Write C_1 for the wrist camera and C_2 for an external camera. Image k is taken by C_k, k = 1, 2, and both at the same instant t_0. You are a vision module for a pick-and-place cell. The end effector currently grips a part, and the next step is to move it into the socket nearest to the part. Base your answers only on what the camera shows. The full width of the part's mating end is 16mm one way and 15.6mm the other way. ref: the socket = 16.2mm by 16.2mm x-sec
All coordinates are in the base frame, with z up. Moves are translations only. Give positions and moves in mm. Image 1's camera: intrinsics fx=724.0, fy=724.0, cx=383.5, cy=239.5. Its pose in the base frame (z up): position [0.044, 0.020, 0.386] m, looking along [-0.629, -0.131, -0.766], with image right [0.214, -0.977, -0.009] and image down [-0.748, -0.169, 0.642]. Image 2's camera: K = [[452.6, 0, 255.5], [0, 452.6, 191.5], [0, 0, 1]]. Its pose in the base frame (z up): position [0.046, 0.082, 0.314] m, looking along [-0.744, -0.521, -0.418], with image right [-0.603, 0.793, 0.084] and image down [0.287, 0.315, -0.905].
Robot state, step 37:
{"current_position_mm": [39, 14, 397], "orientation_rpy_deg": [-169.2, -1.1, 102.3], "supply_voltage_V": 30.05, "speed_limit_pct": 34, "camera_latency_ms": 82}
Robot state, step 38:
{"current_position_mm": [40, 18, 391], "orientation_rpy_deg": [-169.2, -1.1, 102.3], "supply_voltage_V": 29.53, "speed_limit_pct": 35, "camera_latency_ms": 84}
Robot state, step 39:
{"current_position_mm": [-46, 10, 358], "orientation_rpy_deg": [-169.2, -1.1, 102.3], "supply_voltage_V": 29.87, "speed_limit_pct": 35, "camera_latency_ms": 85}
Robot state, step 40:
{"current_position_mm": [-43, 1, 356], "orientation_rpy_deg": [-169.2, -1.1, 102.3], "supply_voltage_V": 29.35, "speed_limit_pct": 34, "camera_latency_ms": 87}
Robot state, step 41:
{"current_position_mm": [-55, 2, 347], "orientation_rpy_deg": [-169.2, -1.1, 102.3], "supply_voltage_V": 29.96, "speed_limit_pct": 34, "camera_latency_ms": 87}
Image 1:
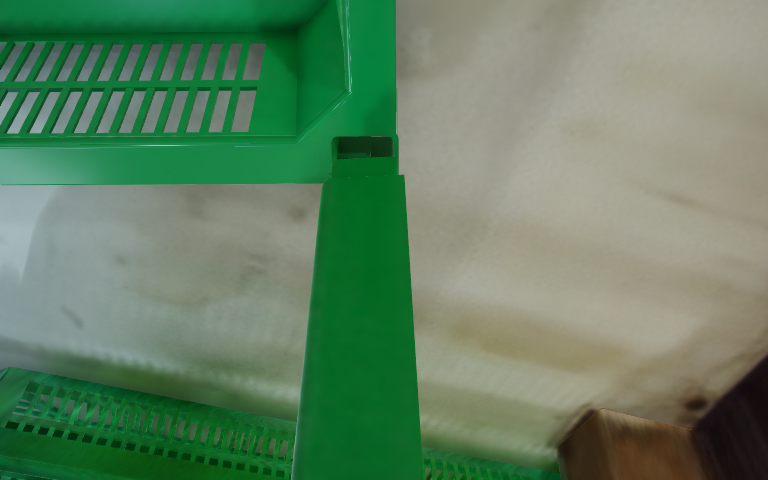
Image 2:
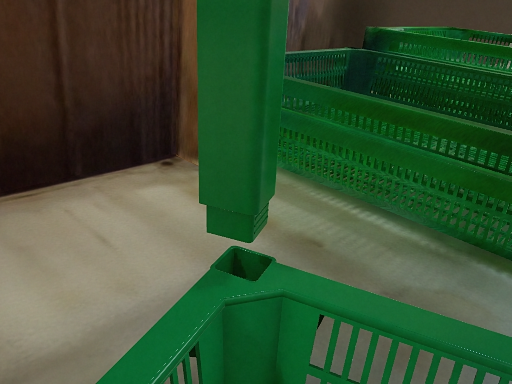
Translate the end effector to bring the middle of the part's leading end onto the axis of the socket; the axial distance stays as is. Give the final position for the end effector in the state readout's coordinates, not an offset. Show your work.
Now at [-55, 2, 347]
Move by [-5, 0, 0]
x: -55 - 5 = -60
y: 2 + 0 = 2
z: 347 + 0 = 347
Final answer: [-60, 2, 347]
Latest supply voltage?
29.96 V
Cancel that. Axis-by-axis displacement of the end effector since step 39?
[-9, -8, -11]
